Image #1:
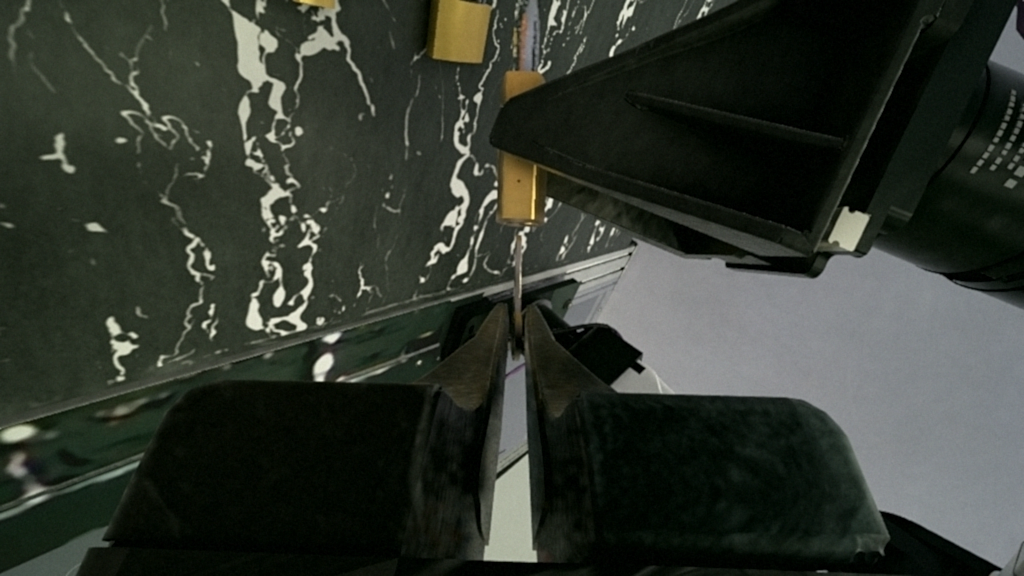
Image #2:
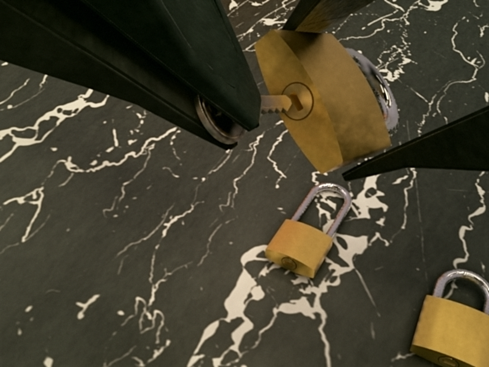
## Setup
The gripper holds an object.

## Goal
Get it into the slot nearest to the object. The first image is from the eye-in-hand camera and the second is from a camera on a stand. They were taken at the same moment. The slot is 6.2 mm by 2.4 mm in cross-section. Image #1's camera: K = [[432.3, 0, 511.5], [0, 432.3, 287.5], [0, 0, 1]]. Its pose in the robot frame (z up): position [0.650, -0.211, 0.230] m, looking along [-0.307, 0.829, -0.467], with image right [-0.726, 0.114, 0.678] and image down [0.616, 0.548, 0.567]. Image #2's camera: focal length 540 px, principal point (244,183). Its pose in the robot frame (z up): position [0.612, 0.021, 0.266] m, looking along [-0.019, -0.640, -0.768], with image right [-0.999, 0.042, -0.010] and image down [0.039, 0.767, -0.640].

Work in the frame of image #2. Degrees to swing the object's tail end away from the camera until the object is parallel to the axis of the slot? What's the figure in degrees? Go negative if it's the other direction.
-0.4

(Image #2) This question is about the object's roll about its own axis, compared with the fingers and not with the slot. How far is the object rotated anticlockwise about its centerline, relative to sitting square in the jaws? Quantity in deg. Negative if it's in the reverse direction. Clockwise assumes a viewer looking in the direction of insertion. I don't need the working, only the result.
-4.8

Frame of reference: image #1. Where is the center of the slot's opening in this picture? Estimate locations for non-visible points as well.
(520,224)

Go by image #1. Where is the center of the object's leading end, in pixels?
(518,235)

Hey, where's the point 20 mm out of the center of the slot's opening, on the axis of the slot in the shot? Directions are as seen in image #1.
(518,284)

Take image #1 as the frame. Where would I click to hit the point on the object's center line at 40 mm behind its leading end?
(515,355)

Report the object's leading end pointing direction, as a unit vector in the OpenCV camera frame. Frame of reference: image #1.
[0.03, -1.00, -0.06]

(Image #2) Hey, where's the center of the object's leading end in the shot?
(288,102)

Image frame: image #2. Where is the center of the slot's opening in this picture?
(296,101)

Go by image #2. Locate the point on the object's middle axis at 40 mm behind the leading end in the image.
(202,106)

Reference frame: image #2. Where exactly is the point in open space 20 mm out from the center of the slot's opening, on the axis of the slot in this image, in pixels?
(260,106)

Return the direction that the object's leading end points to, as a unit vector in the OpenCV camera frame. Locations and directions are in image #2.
[0.60, -0.15, 0.79]

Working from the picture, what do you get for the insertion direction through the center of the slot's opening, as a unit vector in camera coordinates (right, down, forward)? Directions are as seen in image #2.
[0.59, -0.19, 0.79]

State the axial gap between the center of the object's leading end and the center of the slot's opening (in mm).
3.6 mm

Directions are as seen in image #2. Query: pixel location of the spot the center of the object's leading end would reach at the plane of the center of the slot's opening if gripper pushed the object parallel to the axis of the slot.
(294,101)

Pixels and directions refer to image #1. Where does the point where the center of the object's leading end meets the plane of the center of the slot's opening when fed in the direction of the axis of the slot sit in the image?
(519,224)
